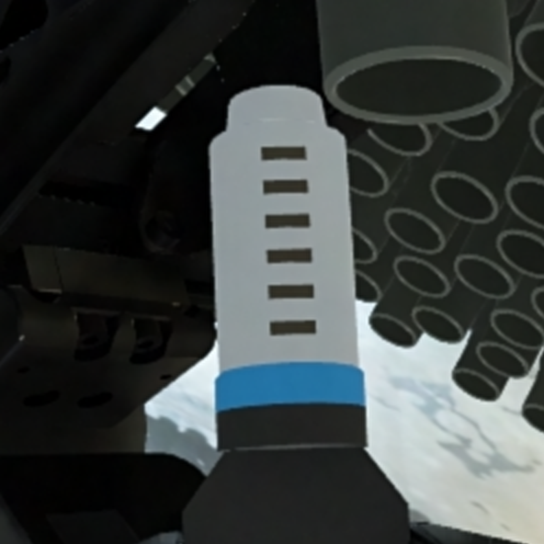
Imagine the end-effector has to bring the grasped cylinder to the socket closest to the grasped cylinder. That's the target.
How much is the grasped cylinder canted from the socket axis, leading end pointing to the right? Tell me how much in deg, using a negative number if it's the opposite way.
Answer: 0
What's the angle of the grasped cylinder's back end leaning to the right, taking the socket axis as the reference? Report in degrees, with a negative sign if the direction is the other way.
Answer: 0
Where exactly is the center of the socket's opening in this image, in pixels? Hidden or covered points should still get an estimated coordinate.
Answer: (419, 92)
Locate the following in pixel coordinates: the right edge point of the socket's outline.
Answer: (502, 91)
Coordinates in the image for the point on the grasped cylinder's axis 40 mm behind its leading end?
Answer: (293, 468)
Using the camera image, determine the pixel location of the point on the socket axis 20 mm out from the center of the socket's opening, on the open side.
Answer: (432, 264)
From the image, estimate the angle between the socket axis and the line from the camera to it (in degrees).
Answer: 67°
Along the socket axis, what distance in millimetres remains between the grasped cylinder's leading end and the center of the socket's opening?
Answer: 1.3 mm
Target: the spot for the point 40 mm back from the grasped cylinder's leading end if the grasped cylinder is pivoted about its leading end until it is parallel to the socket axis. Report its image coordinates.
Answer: (290, 469)
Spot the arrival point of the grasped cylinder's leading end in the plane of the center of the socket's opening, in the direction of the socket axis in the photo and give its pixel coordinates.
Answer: (274, 93)
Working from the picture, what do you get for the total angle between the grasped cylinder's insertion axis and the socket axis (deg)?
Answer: 1°
